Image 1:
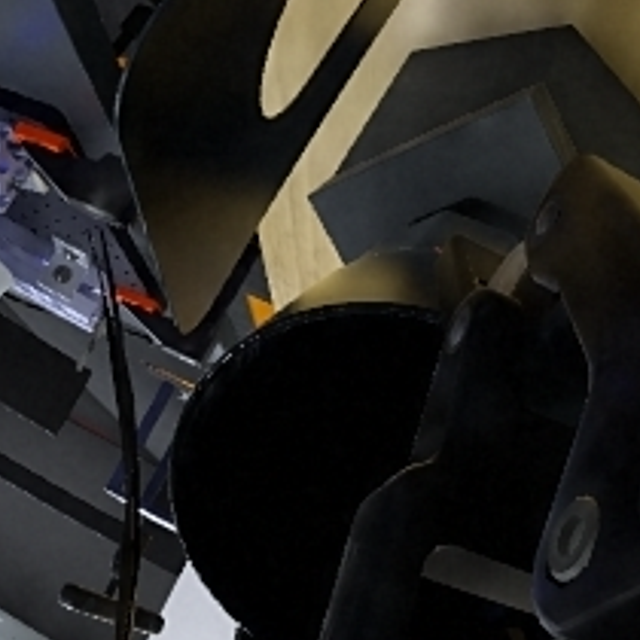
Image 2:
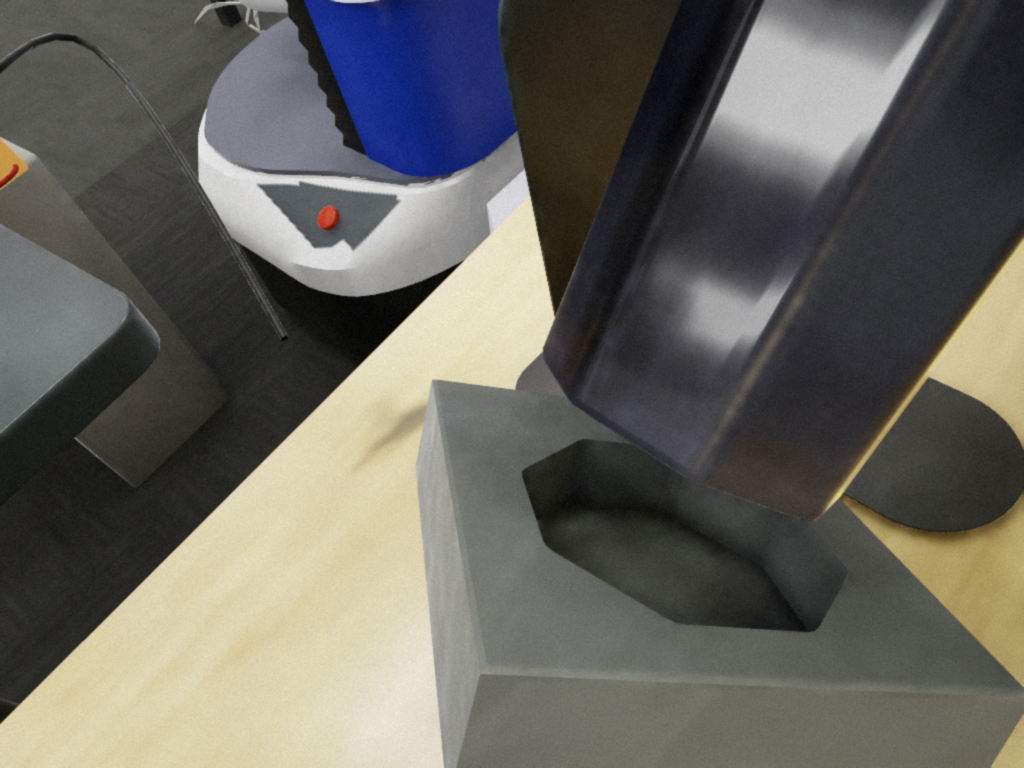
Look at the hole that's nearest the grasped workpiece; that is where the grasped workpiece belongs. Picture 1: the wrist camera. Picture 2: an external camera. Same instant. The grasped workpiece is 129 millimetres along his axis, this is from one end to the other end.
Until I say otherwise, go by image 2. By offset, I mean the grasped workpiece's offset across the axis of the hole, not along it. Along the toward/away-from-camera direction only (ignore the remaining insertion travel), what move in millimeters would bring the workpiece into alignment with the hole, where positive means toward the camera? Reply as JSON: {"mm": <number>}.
{"mm": 1.2}
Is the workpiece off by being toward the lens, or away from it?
Away from the lens, 1.2 mm.
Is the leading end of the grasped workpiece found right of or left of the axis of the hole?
left
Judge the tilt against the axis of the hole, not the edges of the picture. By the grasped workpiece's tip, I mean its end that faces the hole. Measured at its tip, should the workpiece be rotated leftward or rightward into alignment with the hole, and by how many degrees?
Rightward, 10°
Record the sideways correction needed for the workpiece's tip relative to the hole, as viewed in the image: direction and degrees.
Right, 10°
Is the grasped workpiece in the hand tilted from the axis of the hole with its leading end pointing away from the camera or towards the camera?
towards
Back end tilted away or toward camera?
away
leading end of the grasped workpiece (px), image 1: (452, 299)
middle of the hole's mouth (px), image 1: (478, 284)
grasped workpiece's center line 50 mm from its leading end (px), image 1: (434, 357)
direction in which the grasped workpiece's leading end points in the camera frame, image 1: [0.15, -0.33, 0.93]
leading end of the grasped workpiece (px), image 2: (684, 429)
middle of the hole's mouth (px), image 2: (680, 520)
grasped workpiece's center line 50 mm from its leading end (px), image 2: (836, 153)
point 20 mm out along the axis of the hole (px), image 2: (715, 420)
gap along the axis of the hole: 16.2 mm
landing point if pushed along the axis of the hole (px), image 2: (657, 508)
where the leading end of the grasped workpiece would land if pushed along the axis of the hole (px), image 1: (465, 278)
